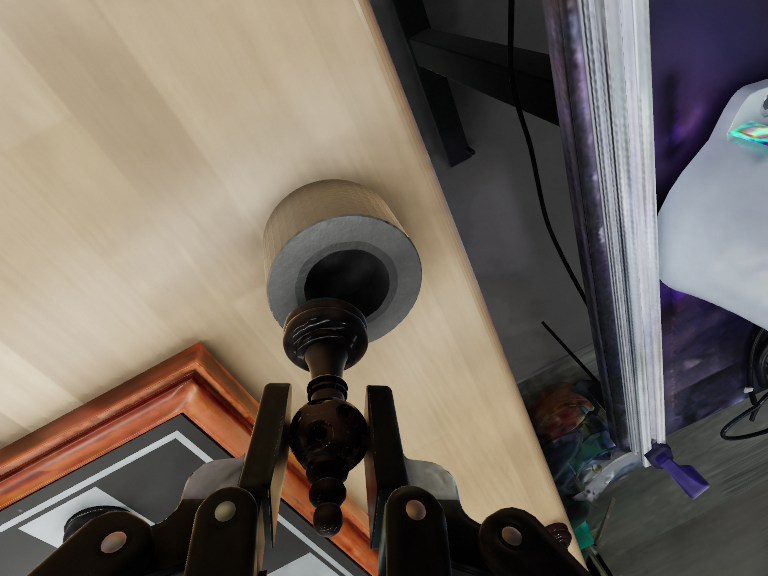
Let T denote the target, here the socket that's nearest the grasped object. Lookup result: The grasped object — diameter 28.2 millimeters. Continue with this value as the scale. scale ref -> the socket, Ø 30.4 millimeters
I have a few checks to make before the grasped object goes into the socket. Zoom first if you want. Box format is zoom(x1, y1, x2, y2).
zoom(120, 120, 570, 570)
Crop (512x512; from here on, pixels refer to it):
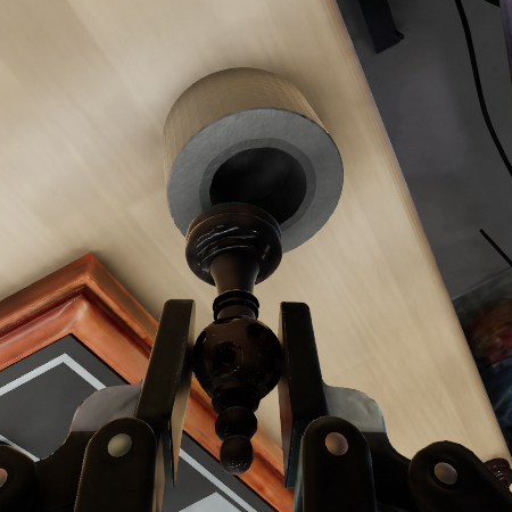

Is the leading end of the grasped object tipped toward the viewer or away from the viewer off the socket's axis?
Toward

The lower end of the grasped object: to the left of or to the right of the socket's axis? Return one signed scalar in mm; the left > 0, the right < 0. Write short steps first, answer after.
Leading end at (234, 235), socket at (259, 191)
Gap along the axis ≈ 8.9 mm
Pushed straight in, it lands at (230, 219)
Its miss has a component of 36.0 px to the left
Scale that way ≈ 3.23 px/mm
Offset = 36.0 / 3.23 = 11.1 mm
Answer: 11.1

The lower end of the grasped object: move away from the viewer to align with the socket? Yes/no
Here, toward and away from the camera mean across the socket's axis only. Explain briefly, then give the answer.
Leading end at (234, 235), socket at (259, 191)
Gap along the axis ≈ 8.9 mm
Pushed straight in, it lands at (230, 219)
Its miss has a component of 18.5 px away from the viewer
Scale that way ≈ 2.65 px/mm
Offset = 18.5 / 2.65 = 7.0 mm
Answer: No
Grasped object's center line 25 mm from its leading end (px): (234, 300)
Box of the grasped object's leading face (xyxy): [186, 200, 280, 268]
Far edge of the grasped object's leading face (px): (245, 267)
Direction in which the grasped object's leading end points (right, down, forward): [-0.10, -0.62, 0.78]
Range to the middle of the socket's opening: 16.6 cm
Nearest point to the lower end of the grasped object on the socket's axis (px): (264, 206)
